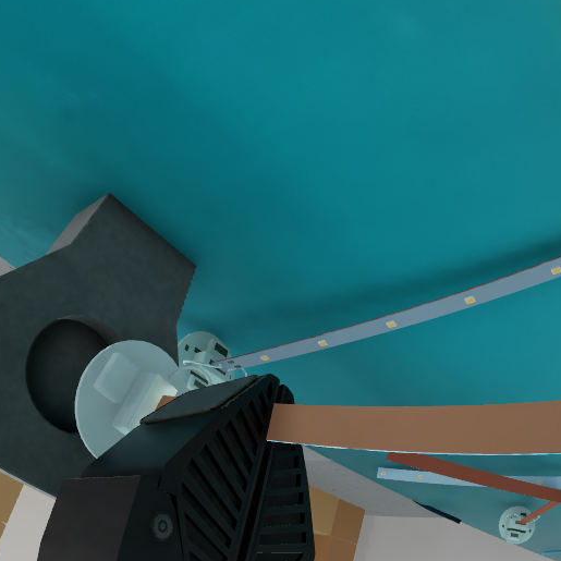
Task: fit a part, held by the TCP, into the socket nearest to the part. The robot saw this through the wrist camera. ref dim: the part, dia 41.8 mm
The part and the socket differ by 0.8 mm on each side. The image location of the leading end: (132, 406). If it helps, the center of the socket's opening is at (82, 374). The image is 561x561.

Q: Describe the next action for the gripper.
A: Tilt the part's tail end 5° toward the top of the picture and 2° nearer to the camera, pivoting on its leading end. Move the part 11 mm toward the top of the picture and 3 mm nearer to the camera. Then guide it straight in.
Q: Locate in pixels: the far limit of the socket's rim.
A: (133, 373)
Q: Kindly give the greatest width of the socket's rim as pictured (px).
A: 120 px
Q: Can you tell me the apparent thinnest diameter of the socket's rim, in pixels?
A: 107 px
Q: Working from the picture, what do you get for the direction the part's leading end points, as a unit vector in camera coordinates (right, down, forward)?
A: [-0.69, 0.21, 0.69]
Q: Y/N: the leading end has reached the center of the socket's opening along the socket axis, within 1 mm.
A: No
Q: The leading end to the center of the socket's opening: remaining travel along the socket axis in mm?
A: 28 mm
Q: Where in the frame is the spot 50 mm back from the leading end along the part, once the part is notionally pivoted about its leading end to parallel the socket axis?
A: (243, 402)
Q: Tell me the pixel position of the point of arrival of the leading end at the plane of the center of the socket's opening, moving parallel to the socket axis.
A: (91, 405)
